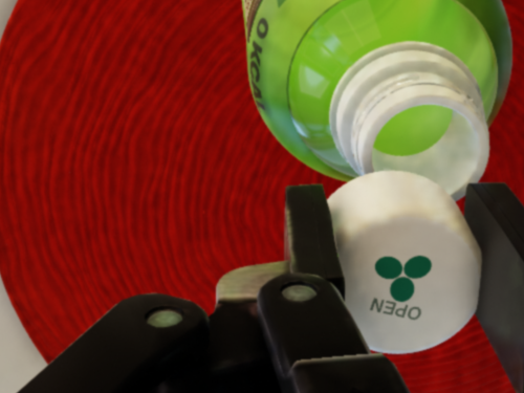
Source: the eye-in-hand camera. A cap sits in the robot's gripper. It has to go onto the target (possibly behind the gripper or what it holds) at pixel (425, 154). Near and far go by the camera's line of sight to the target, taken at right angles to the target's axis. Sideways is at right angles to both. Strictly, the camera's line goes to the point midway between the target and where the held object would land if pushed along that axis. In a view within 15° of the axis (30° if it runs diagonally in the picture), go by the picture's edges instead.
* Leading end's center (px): (386, 239)
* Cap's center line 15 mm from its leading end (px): (400, 278)
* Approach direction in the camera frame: [0.00, -0.36, 0.93]
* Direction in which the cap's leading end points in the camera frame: [0.01, -0.33, 0.95]
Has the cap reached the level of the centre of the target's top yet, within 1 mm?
No
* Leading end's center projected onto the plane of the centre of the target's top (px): (381, 225)
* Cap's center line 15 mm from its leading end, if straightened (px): (400, 281)
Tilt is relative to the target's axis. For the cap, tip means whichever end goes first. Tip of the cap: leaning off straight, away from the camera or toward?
Away
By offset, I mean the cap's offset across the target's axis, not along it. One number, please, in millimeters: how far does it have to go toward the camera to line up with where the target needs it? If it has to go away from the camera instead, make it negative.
+11 mm
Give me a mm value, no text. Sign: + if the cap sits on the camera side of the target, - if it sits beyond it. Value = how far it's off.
-11
